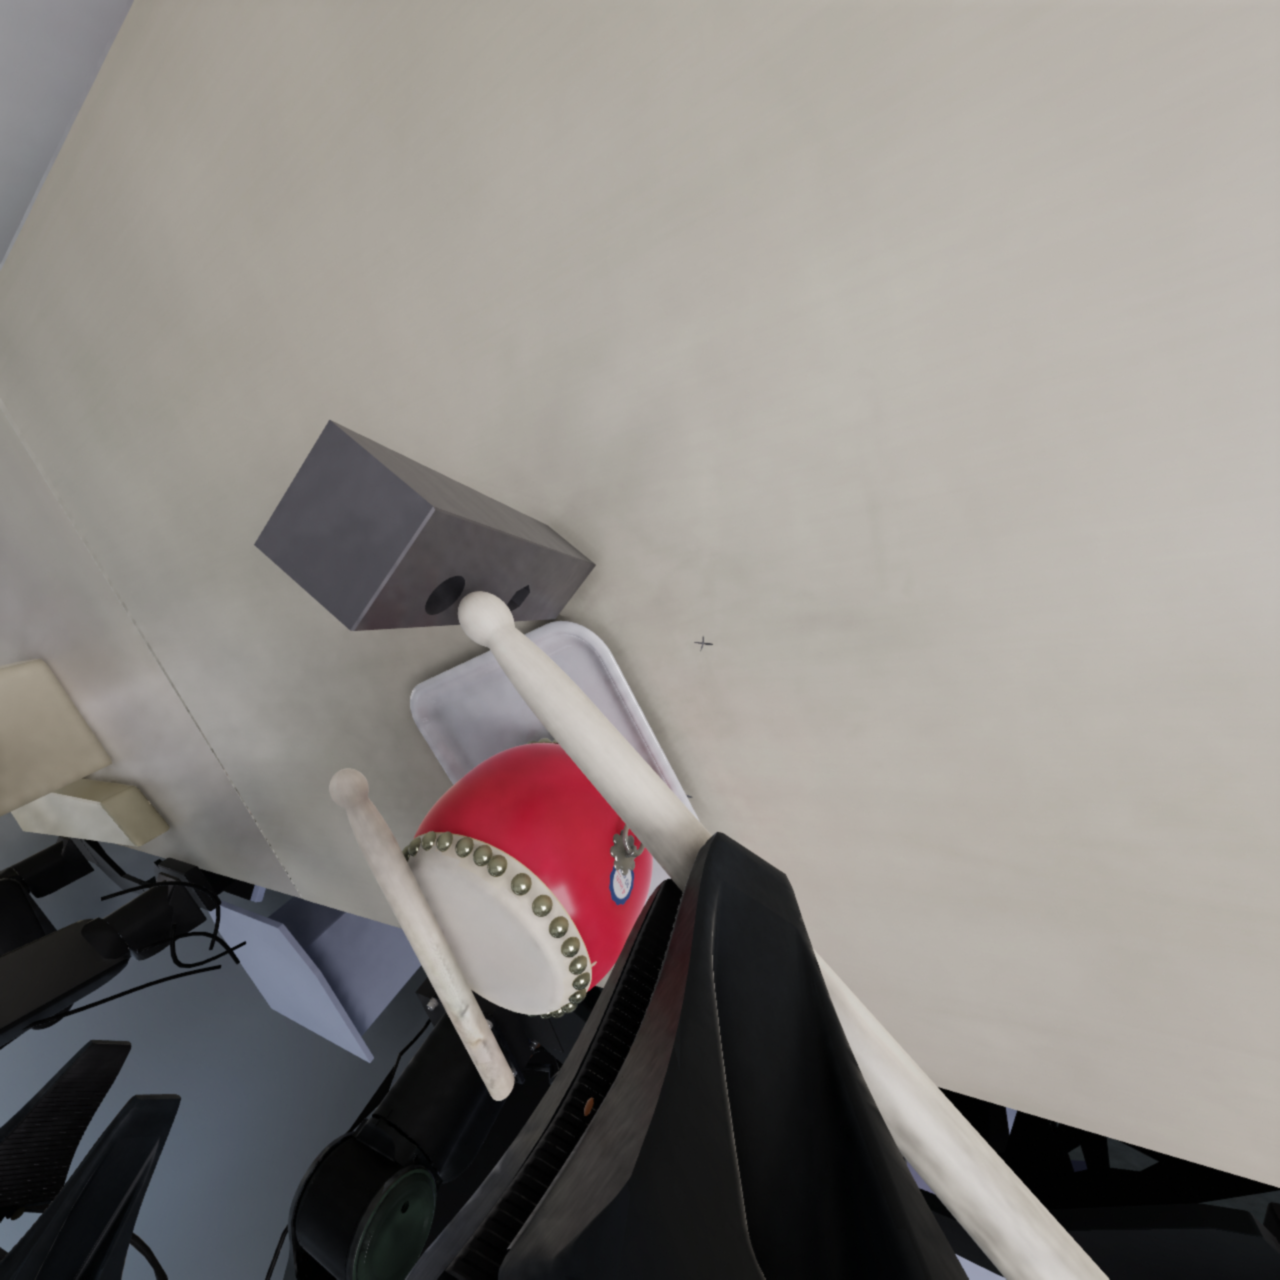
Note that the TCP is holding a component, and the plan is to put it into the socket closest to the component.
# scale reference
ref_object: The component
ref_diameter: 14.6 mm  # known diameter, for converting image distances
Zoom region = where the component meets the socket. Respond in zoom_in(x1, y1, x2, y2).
zoom_in(390, 500, 610, 720)
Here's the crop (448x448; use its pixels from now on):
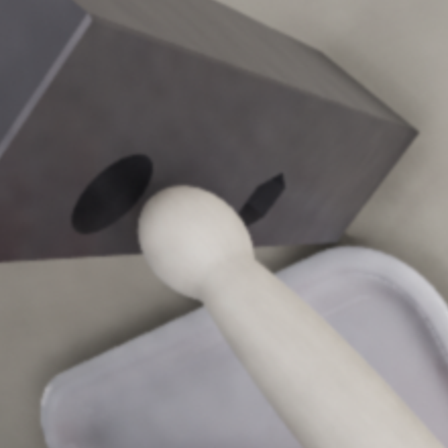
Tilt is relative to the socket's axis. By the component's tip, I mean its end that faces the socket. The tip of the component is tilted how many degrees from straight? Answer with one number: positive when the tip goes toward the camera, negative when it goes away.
-10.7°
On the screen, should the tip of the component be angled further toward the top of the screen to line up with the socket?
No
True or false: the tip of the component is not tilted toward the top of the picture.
False
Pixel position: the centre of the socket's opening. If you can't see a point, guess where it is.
x=113, y=194
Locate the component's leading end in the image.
x=158, y=199
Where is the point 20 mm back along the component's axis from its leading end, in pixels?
x=236, y=289
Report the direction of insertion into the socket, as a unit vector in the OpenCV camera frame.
[-0.77, -0.63, 0.09]
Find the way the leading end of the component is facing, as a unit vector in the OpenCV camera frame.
[-0.67, -0.68, 0.29]
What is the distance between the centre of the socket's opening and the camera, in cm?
15.6 cm
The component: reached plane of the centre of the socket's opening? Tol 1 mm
No
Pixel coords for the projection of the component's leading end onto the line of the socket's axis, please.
x=141, y=218
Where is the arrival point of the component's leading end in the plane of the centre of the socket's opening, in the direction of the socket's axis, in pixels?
x=130, y=175
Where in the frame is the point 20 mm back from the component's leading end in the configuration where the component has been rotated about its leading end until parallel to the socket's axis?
x=256, y=283
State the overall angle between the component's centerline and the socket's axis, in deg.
13.0
